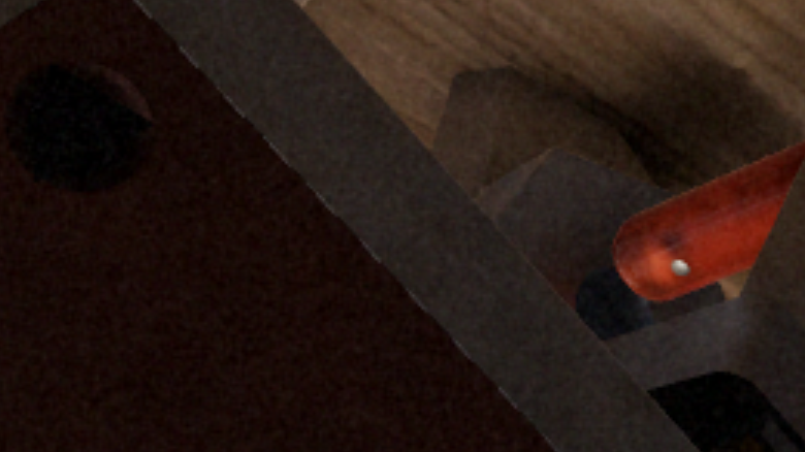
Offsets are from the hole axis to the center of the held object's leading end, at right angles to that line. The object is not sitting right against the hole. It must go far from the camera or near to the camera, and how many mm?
Near to the camera, by 1.9 mm.

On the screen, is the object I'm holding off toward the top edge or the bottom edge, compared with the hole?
top

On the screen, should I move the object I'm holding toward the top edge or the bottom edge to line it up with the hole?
bottom

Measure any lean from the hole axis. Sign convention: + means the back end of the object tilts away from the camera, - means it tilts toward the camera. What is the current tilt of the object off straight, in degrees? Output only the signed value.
+8

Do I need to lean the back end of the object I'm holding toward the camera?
Yes.
